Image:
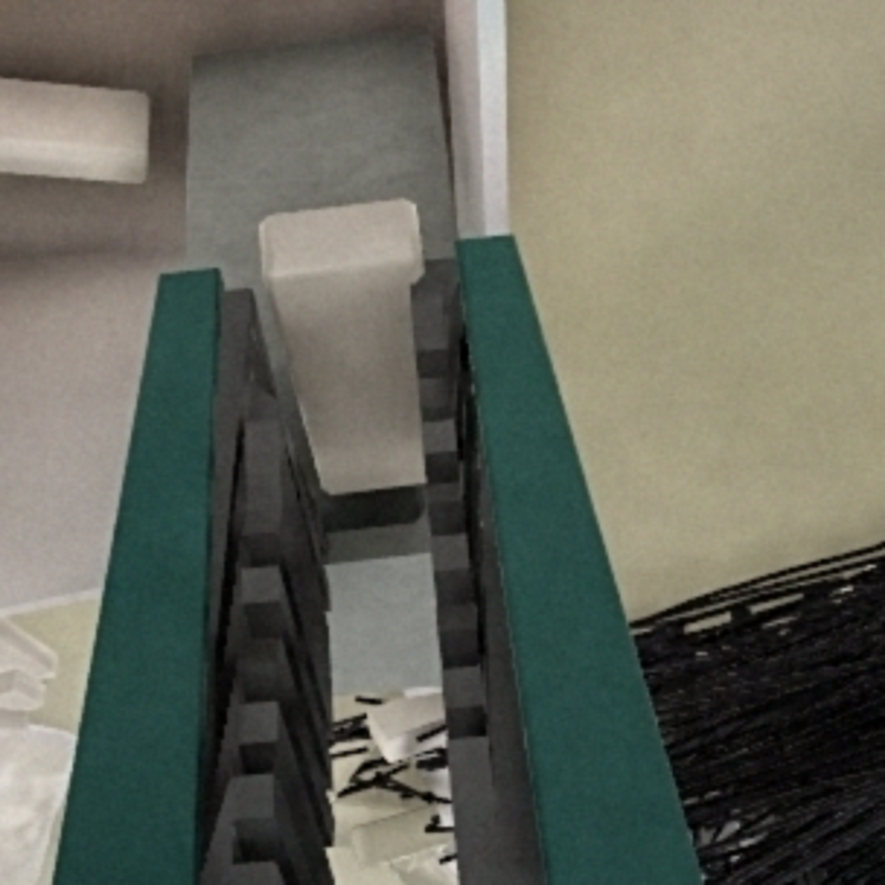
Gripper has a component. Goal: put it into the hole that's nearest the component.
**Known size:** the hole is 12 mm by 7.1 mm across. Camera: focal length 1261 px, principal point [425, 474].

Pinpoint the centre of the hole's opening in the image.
[354, 494]

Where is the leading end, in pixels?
[381, 463]

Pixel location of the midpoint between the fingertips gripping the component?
[358, 388]

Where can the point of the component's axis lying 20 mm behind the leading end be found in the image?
[358, 337]

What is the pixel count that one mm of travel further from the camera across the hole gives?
9.7

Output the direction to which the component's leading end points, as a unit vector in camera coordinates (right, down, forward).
[0.05, 0.45, 0.89]

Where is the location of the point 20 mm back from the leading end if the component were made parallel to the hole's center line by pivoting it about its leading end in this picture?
[350, 318]

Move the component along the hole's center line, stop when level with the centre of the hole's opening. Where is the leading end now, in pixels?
[382, 470]

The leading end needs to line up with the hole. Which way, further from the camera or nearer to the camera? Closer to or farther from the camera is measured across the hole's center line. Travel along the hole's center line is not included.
nearer

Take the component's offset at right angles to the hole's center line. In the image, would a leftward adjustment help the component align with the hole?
Yes

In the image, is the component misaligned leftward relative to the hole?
No

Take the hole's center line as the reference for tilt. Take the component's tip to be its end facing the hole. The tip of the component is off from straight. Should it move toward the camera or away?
toward

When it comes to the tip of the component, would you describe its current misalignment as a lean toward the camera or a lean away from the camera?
Away
